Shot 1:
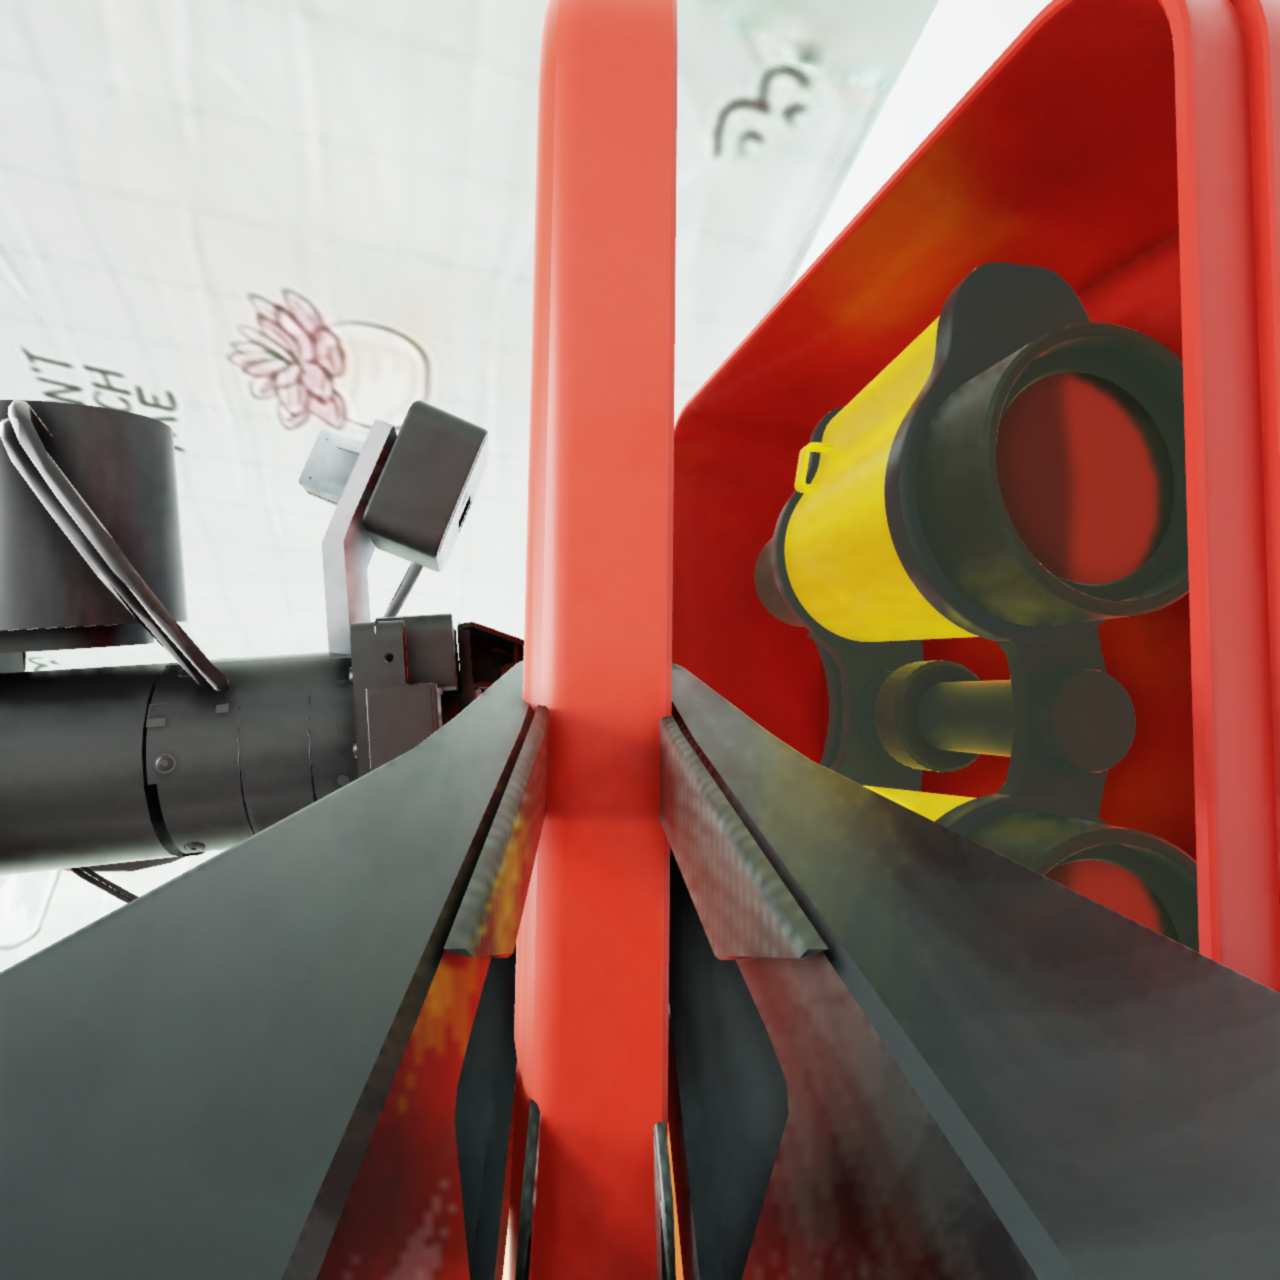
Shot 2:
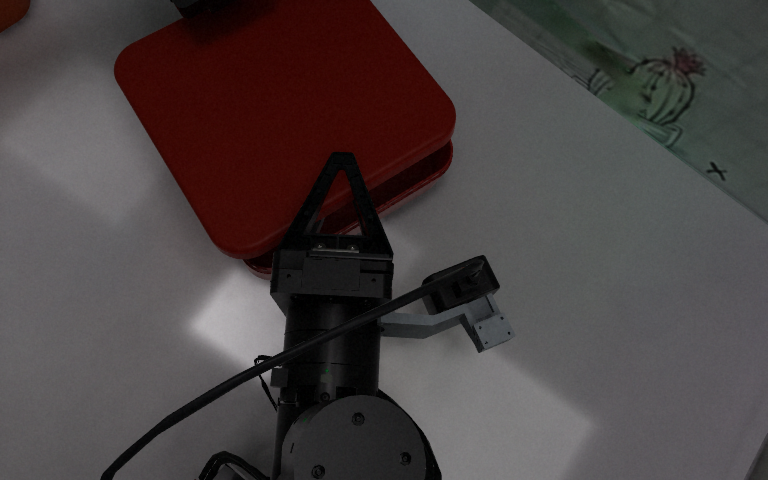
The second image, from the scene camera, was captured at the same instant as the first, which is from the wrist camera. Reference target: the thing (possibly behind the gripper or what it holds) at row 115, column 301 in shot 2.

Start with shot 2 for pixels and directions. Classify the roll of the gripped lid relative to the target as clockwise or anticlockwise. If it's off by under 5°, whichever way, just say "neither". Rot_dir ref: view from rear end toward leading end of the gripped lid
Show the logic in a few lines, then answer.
Across its leading end, its midline runs from (165, 163) to (393, 38)
Matched to the target, that would run from (166, 164) to (393, 38)
So it's rolled about 0°
So: neither

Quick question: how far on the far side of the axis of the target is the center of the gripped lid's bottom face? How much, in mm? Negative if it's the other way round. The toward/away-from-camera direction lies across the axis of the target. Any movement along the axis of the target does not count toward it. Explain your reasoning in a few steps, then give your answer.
Shot 2: leading end at (284, 98), target at (301, 115)
Shot 1: leading end at (642, 748), target at (785, 706)
Let g be the gap along the axis, d the offset away from shot 2's camera, and s the offset to the right in shot 2
s ≈ -12.2 mm
In shot 2 it looks 10.3 mm out along the axis: 0.34 g + 0.94 d + 0.04 s = 10.3
In shot 1 it looks 27.8 mm out along the axis: 0.9 g + 0.37 d - 0.23 s = 27.8
Solving: g = 27.1 mm, d = 1.7 mm
So: 1.7

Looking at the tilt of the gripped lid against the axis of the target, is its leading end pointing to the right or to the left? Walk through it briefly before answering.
Leading end at (284, 98)
10 mm back along its center line: (282, 90)
If it were straight, that would be at (284, 93)
The difference has a component of 2.3 px to the left
At about 1.5 px/mm, that's 2.3 / 1.5 = 1.5 mm
Its rear end leans asin(1.5 / 10) = 9° that way, so its leading end points to the right
So: right

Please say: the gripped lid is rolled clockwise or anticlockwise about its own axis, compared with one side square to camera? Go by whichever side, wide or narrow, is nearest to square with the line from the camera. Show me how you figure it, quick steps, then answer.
Across its leading end, its midline runs from (165, 163) to (393, 38)
Square to the camera, that would run from (153, 132) to (410, 66)
So it's rolled about 17° anticlockwise
So: anticlockwise

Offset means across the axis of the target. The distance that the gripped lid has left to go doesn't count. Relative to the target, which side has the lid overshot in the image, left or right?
Left

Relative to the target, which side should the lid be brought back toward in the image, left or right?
Right

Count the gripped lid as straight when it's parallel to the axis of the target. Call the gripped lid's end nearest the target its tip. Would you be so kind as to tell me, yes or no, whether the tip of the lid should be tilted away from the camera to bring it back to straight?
Yes
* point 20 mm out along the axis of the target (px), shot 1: (691, 702)
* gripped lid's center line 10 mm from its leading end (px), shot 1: (592, 748)
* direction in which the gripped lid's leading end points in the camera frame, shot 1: [1.00, 0.01, 0.02]
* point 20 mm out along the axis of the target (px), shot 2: (301, 105)
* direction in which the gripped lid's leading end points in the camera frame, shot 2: [0.01, 0.35, 0.94]
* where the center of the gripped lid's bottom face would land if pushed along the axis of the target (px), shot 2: (284, 112)
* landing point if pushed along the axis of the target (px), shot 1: (767, 751)
